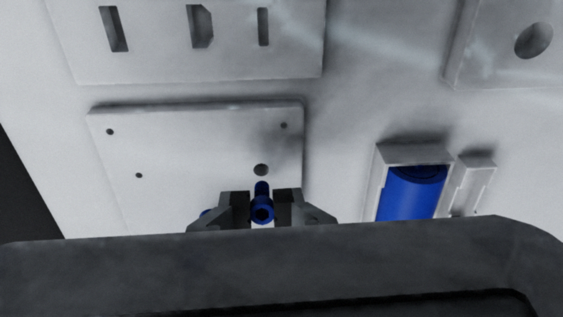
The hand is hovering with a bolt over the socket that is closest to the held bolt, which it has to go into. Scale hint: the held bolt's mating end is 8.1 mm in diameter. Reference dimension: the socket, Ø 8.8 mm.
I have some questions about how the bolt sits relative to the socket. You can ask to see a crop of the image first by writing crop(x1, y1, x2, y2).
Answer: crop(220, 140, 330, 250)
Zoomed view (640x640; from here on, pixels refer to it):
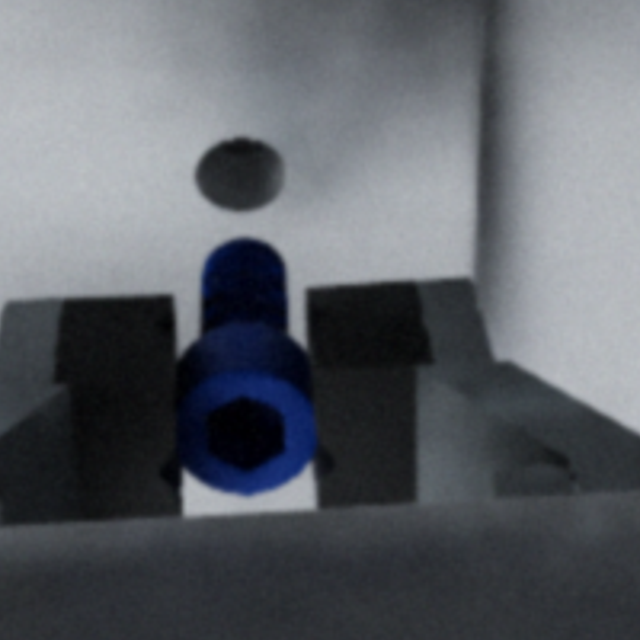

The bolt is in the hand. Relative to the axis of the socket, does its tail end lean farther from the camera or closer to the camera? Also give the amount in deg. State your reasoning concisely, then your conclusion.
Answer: If it were straight, the bolt would be seen about 41° from end-on
It's seen about 29° from end-on
Its tail end leans 41 - 29 = 12° closer to the camera, so its leading end points farther from the camera
Answer: closer, 12°

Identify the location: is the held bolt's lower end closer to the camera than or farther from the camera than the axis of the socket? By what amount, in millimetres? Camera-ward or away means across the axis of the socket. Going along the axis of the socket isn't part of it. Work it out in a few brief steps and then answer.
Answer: Leading end at [243, 272], socket at [241, 176]
Gap along the axis ≈ 9.4 mm
Pushed straight in, it lands at [243, 210]
Its miss has a component of 34.4 px farther from the camera
Scale that way ≈ 7.87 px/mm
Offset = 34.4 / 7.87 = 4.4 mm
Answer: farther, 4.4 mm

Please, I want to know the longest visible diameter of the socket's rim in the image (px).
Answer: 90 px

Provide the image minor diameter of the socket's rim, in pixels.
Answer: 71 px

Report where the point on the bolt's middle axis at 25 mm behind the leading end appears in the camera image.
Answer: [245, 413]

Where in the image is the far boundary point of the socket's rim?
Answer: [242, 211]

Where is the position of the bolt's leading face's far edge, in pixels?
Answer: [244, 309]

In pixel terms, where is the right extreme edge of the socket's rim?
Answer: [287, 175]

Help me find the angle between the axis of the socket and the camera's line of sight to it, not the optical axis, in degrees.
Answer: 38°

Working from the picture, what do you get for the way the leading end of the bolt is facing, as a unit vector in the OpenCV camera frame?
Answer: [-0.06, -0.41, 0.91]
